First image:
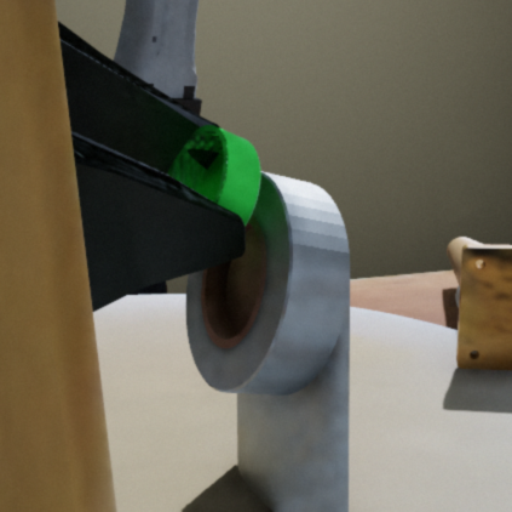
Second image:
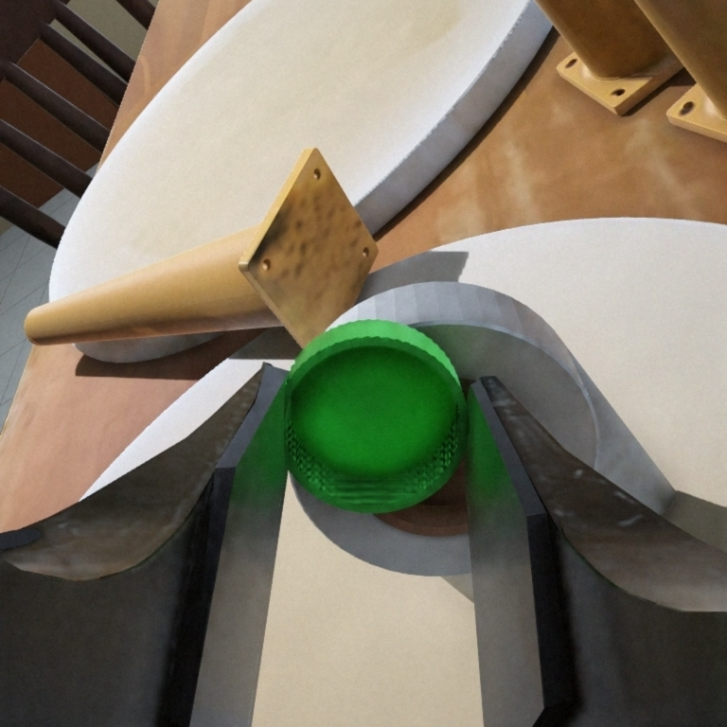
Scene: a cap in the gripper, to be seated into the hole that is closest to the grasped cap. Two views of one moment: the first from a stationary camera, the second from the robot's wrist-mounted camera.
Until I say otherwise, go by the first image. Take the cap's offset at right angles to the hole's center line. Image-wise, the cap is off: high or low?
High

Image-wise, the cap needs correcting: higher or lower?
Lower

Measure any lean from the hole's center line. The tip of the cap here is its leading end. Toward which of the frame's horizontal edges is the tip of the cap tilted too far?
Toward the bottom edge

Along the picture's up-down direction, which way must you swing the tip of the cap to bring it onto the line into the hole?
Upward

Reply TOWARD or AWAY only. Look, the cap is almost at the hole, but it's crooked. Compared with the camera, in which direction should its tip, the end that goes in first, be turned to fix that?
TOWARD

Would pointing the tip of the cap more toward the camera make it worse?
No

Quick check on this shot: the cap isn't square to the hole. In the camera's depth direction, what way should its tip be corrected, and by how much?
Toward the camera, 5°
